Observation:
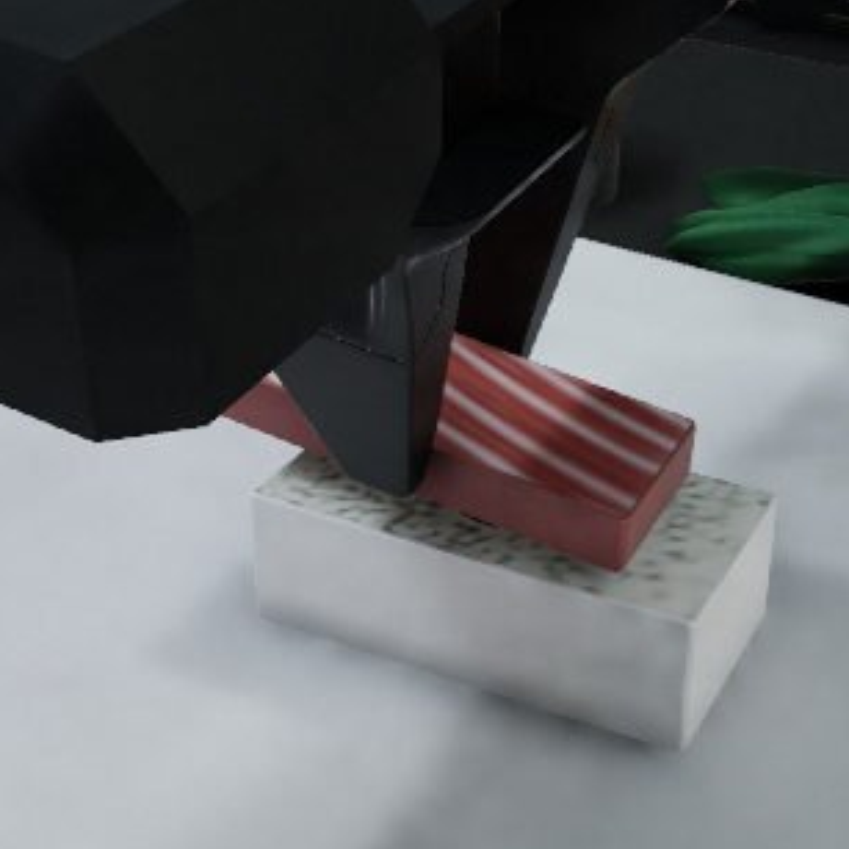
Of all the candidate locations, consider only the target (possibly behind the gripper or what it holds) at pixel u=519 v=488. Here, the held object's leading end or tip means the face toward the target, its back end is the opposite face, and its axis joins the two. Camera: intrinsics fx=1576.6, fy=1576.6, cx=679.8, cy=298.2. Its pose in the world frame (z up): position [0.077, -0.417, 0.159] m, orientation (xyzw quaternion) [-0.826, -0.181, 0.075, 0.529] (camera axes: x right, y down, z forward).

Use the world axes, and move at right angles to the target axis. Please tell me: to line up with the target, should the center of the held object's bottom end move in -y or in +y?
+y

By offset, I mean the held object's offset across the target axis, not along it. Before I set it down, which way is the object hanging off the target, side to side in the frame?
Left

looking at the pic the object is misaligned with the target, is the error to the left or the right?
to the left

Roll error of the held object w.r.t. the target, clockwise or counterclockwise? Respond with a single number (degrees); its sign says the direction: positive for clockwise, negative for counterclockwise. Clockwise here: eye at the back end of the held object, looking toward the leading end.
1

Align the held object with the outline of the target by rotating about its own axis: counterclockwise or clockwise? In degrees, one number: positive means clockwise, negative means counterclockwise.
-1

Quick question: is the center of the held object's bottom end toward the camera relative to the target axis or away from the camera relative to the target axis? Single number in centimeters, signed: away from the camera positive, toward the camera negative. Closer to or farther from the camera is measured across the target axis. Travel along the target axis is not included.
0.48

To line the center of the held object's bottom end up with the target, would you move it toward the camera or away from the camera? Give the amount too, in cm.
toward, 0.48 cm

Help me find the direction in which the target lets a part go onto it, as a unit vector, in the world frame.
[0.00, 0.00, -1.00]

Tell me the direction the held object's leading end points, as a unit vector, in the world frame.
[-0.10, 0.13, -0.99]

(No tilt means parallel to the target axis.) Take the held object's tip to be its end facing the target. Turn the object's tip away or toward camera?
toward

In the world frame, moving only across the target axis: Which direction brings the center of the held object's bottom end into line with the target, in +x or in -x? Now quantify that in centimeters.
+x, 1.41 cm
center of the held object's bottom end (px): (429,438)
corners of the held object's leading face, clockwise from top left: (168,401), (269,318), (691,476), (619,581)
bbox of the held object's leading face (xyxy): [168, 318, 691, 581]
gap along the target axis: 0.57 cm
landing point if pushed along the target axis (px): (429,471)
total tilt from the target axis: 10°
